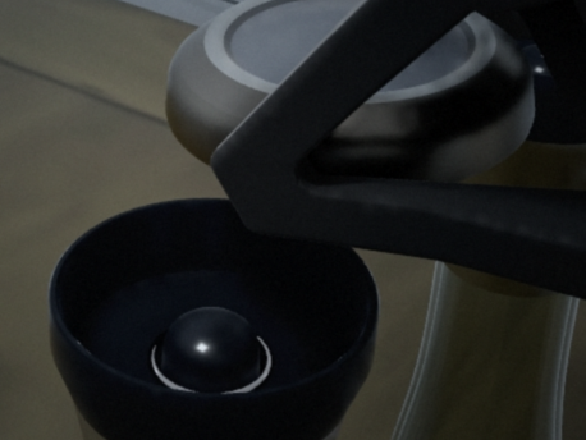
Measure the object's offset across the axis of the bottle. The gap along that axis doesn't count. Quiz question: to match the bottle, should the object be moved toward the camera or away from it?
Toward it
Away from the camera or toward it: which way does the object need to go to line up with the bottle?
toward
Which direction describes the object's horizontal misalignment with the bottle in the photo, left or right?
Right
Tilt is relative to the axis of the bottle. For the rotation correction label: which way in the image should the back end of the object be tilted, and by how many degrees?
Right, 4°
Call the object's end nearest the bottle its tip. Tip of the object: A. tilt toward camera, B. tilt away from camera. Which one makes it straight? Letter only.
B
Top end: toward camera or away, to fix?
toward
